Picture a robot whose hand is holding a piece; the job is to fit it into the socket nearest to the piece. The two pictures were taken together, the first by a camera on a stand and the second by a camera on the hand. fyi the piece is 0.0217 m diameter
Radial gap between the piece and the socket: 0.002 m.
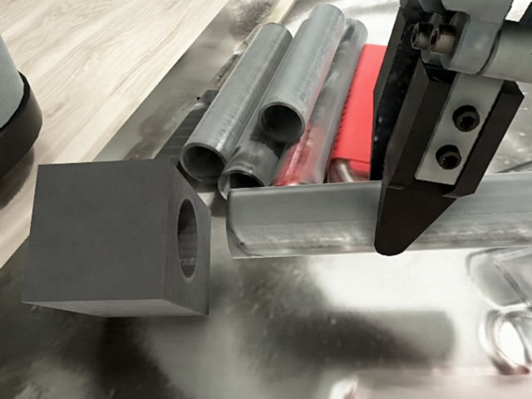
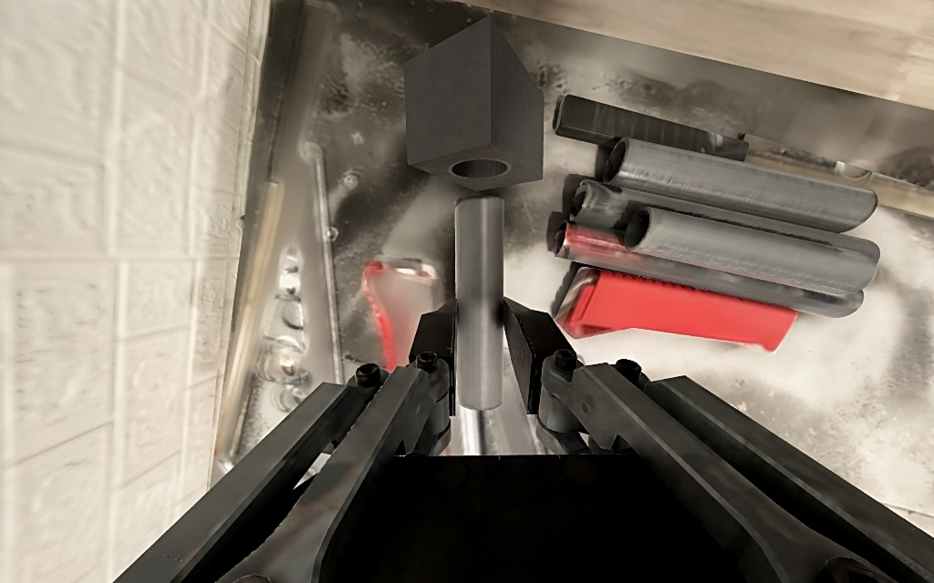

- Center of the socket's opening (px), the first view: [188, 238]
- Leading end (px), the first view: [232, 223]
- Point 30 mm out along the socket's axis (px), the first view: [279, 235]
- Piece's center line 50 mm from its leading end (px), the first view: [395, 215]
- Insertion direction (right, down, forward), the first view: [-0.99, 0.04, 0.11]
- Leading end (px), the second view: [479, 201]
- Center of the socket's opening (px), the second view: [479, 169]
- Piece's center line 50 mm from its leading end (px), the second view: [479, 312]
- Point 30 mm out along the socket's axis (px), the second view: [480, 235]
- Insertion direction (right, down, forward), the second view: [-0.02, -0.99, -0.11]
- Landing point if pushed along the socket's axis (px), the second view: [478, 165]
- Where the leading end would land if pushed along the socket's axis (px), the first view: [184, 225]
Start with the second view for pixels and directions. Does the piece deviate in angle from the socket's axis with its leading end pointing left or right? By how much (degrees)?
0 degrees
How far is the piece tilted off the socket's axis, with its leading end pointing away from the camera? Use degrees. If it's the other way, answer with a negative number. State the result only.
+1
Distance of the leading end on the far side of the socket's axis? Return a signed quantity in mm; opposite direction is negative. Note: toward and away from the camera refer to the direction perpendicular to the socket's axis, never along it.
-6.2
